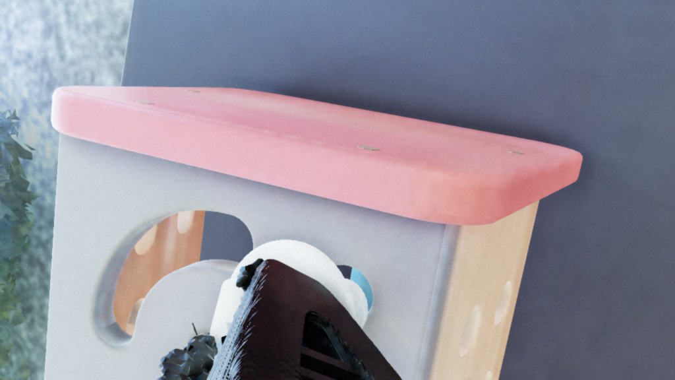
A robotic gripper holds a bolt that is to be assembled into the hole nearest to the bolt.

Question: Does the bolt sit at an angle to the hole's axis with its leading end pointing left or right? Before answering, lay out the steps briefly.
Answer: Leading end at (346, 306)
10 mm back along its center line: (323, 311)
If it were straight, that would be at (330, 320)
The difference has a component of 7.4 px left
At about 4.04 px/mm, that's 7.4 / 4.04 = 1.8 mm
Its rear end leans asin(1.8 / 10) = 10° that way, so its leading end points right
Answer: Right
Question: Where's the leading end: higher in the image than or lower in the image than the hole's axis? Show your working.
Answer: Leading end at (346, 306), hole at (343, 295)
Gap along the axis ≈ 5.8 mm
Pushed straight in, it lands at (355, 299)
Its miss has a component of 3.2 px toward the bottom of the picture
Scale that way ≈ 3.81 px/mm
Offset = 3.2 / 3.81 = 0.8 mm
Answer: Lower
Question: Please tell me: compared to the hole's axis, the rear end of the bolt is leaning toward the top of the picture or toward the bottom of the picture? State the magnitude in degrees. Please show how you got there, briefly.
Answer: Leading end at (346, 306)
10 mm back along its center line: (323, 311)
If it were straight, that would be at (330, 320)
The difference has a component of 7.4 px toward the top of the picture
At about 4.19 px/mm, that's 7.4 / 4.19 = 1.8 mm
Its rear end leans asin(1.8 / 10) = 10° that way, so its leading end points toward the bottom of the picture
Answer: 10° up
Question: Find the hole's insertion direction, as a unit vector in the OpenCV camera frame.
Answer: [0.38, -0.13, 0.92]
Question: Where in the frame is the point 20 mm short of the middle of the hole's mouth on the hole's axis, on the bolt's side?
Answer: (310, 320)
